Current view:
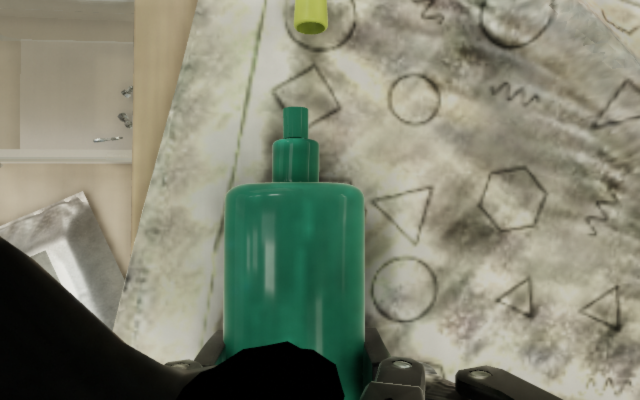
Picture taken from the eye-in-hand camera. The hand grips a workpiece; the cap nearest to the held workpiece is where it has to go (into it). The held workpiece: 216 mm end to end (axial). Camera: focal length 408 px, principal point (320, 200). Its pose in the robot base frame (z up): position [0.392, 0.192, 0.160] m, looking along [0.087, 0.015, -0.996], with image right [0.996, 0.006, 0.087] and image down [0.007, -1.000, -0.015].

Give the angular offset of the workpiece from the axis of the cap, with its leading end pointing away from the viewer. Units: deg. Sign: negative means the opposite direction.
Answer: 0
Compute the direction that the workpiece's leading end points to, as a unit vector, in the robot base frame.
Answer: [-0.01, 1.00, -0.01]
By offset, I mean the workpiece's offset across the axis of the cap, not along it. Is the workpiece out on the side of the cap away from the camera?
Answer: No
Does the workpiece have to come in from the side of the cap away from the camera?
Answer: No
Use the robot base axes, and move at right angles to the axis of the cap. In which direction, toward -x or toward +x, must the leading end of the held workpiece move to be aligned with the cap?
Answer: +x
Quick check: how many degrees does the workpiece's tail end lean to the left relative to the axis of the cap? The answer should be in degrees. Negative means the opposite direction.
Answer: 0
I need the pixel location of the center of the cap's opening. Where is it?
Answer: (310, 28)
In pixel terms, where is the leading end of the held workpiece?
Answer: (295, 109)
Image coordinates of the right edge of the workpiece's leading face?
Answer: (308, 109)
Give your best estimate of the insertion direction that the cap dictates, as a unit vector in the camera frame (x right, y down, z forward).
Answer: [0.01, -1.00, 0.01]
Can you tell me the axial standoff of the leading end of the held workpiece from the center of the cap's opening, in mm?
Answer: 28.5
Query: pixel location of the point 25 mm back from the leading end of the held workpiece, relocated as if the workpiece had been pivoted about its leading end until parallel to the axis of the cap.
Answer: (295, 183)
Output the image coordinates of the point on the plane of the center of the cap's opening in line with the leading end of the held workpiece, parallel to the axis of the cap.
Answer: (296, 25)
